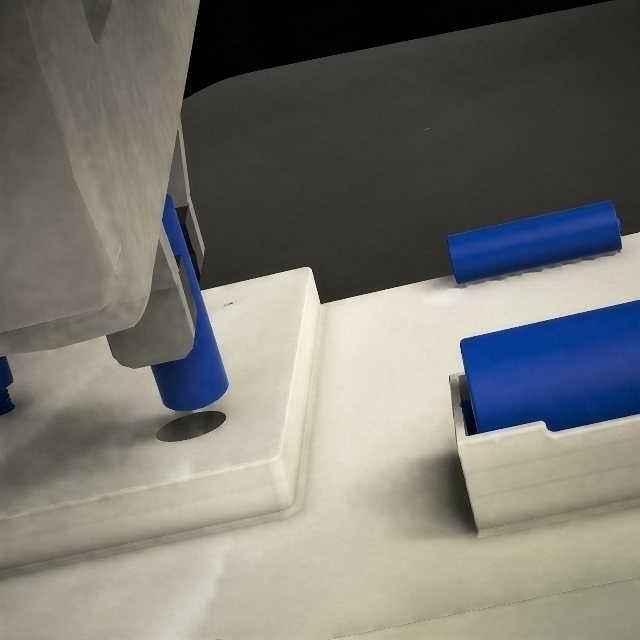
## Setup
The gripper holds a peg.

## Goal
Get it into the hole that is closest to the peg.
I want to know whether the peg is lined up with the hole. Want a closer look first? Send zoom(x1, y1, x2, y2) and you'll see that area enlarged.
zoom(130, 330, 300, 500)
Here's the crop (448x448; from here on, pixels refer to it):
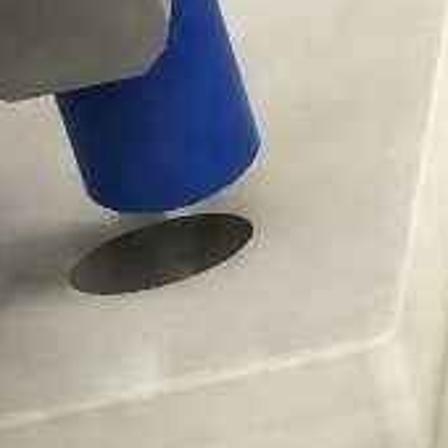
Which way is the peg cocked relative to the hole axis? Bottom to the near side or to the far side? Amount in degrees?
Far side, 12 degrees
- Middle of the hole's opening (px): (160, 252)
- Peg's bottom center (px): (173, 165)
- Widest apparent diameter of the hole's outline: 189 px
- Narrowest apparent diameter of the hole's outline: 62 px
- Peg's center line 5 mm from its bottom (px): (158, 118)
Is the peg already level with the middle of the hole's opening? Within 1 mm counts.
No
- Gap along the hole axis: 7.6 mm
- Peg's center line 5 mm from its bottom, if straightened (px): (158, 113)
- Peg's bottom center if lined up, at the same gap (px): (137, 174)
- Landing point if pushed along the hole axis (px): (196, 243)
